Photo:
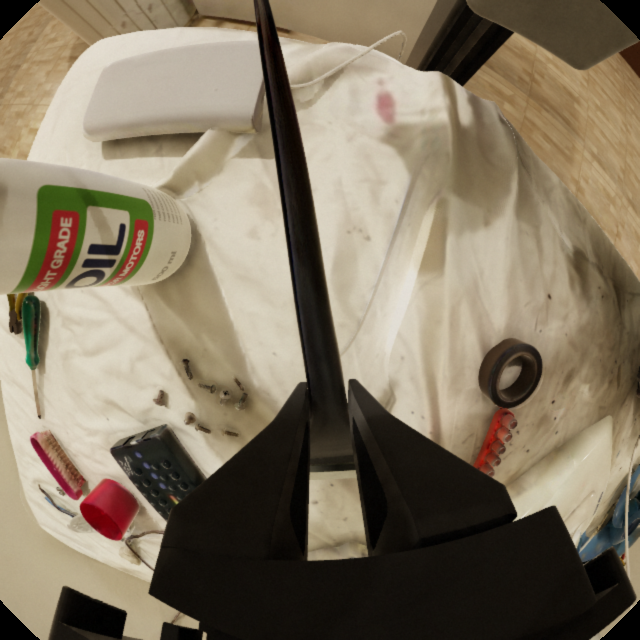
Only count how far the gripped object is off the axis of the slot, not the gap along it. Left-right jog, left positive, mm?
-2.9 mm
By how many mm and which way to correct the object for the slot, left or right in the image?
2.9 mm right
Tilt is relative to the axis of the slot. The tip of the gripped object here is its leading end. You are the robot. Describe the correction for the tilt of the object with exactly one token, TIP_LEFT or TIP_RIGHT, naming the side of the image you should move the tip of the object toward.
TIP_LEFT
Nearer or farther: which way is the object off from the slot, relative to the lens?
Nearer
